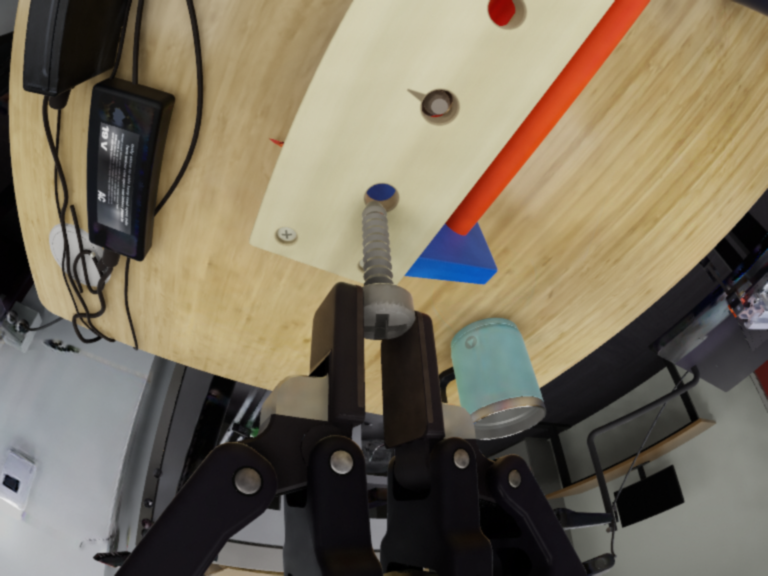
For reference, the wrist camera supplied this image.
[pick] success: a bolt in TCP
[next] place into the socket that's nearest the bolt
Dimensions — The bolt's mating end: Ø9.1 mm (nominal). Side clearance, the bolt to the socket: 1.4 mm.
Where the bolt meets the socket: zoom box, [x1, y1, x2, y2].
[330, 180, 440, 290]
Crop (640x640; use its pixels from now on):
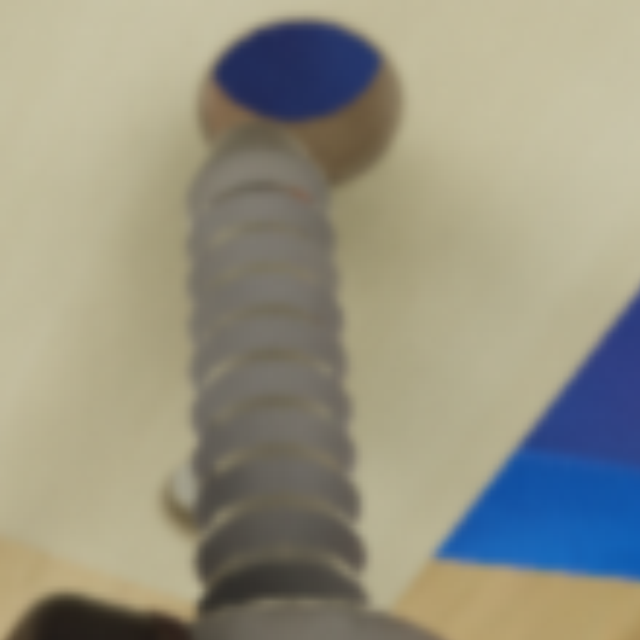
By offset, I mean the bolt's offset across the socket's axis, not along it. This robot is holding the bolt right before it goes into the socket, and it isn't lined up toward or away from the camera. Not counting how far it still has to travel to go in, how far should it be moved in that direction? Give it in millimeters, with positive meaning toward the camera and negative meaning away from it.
+2 mm
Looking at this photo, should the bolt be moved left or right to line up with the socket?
It should be moved right.
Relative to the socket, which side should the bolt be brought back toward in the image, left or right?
Right
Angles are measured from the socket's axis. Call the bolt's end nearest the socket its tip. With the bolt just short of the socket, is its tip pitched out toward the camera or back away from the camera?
Out toward the camera
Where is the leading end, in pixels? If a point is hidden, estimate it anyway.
[255, 154]
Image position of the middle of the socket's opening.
[300, 108]
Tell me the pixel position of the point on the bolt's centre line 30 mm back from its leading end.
[278, 528]
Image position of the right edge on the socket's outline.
[396, 101]
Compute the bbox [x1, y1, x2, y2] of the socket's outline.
[205, 25, 394, 186]
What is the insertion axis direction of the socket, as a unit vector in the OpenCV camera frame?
[-0.05, -0.71, 0.70]
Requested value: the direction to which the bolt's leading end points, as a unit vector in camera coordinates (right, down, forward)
[-0.06, -0.82, 0.57]
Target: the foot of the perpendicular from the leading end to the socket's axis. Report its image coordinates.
[302, 130]
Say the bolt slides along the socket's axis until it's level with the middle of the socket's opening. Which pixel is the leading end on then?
[254, 131]
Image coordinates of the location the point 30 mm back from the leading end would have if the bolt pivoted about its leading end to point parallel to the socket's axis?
[272, 463]
